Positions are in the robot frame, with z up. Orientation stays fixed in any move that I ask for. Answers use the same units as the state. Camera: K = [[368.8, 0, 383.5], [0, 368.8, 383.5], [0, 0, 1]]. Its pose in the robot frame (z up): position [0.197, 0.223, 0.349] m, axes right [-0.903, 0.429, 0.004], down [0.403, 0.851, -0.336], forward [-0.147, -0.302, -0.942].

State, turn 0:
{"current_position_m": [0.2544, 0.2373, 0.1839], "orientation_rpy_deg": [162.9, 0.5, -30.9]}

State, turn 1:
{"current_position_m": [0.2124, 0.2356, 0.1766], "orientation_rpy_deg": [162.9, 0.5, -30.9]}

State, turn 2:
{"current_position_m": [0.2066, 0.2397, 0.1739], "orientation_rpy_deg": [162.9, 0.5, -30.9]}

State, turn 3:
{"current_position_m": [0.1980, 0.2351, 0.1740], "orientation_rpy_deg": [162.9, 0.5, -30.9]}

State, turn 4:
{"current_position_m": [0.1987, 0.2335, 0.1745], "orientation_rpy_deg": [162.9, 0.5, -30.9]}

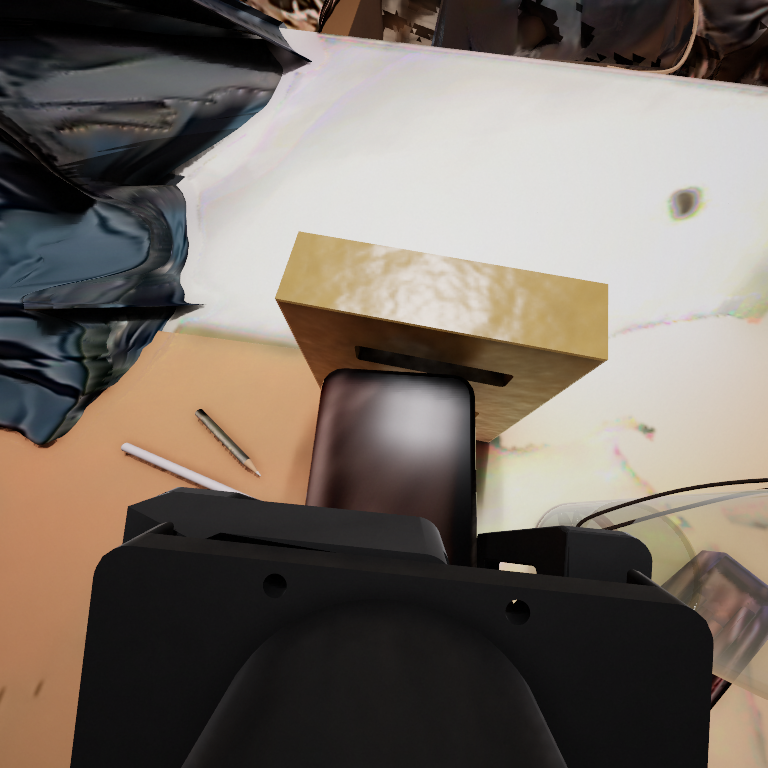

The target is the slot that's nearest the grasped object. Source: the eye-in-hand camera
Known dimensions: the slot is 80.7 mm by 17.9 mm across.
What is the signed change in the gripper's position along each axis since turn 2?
[-0.0079, -0.0062, 0.0006]
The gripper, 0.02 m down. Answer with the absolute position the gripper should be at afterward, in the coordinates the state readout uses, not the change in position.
[0.1987, 0.2335, 0.1545]
